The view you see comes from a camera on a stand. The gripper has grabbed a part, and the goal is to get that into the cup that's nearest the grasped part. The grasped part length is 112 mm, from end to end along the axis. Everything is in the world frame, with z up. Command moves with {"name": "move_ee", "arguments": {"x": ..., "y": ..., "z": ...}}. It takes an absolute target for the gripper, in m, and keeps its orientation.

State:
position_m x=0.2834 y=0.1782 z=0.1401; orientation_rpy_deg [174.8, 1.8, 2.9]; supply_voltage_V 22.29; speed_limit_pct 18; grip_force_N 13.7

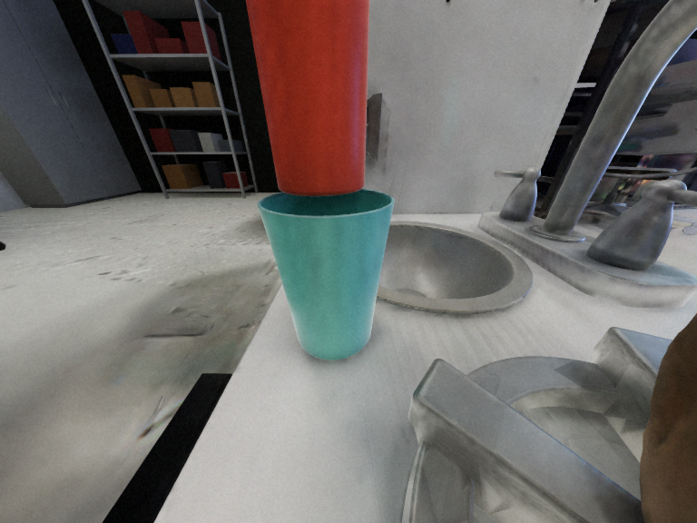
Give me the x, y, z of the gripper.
x=0.2834 y=0.1782 z=0.1401
